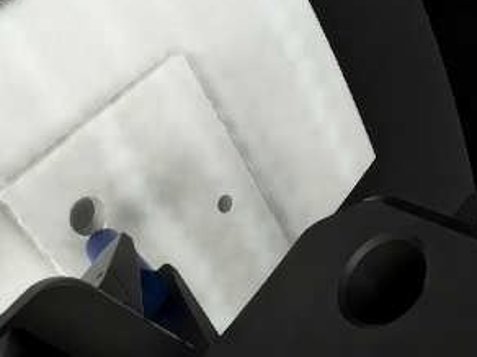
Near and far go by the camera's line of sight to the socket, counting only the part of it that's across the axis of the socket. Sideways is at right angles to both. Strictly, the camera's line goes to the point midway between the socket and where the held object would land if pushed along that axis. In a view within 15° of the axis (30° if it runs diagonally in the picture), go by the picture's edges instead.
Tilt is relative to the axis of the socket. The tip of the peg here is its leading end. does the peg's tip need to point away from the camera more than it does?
no

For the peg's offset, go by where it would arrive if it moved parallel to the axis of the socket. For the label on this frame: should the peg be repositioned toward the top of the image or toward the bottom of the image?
Top
